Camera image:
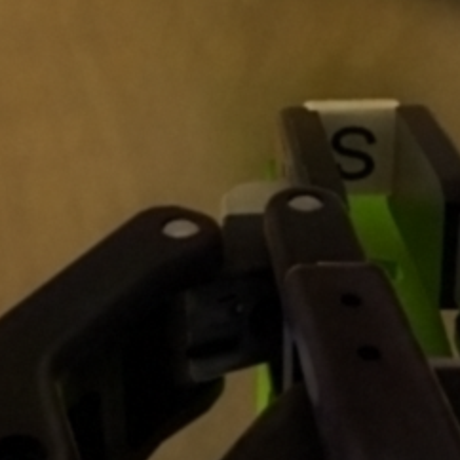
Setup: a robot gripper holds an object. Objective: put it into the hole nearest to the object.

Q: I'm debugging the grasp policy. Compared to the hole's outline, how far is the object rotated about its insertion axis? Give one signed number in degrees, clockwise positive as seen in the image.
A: -6°
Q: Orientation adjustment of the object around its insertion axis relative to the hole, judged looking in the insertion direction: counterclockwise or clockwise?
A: clockwise
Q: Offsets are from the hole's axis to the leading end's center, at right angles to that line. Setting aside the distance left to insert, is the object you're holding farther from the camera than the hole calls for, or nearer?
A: Farther
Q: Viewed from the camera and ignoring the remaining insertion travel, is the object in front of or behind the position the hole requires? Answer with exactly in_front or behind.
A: behind
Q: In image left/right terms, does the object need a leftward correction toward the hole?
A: No
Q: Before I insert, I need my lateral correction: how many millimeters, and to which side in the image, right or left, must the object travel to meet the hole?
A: 2 mm, right
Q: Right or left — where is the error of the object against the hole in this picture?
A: Left
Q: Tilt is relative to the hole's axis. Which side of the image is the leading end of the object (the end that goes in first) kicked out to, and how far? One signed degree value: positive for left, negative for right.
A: -5°
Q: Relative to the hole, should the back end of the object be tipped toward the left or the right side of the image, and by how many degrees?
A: Toward the right side, 5 degrees
